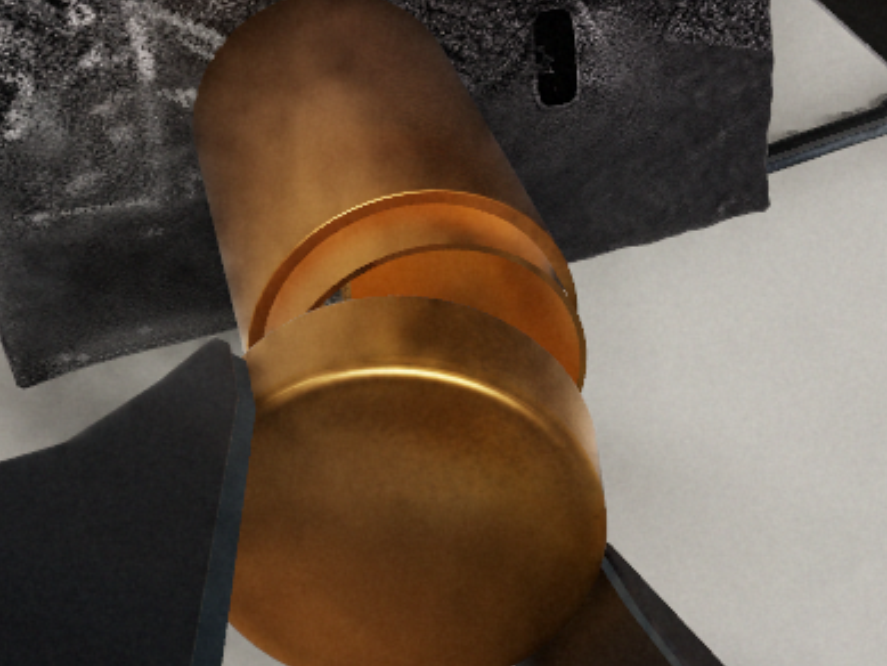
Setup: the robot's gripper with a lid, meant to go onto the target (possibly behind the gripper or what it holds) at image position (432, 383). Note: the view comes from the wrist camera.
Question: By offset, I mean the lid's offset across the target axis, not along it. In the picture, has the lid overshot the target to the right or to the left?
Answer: It has overshot to the left.
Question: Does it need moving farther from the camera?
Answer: Yes.
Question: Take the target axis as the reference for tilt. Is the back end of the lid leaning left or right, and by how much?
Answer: Left, 12°
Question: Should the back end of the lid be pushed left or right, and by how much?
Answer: Right, 12°
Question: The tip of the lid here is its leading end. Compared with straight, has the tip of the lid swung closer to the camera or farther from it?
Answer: farther
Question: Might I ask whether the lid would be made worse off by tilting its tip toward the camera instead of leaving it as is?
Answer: No
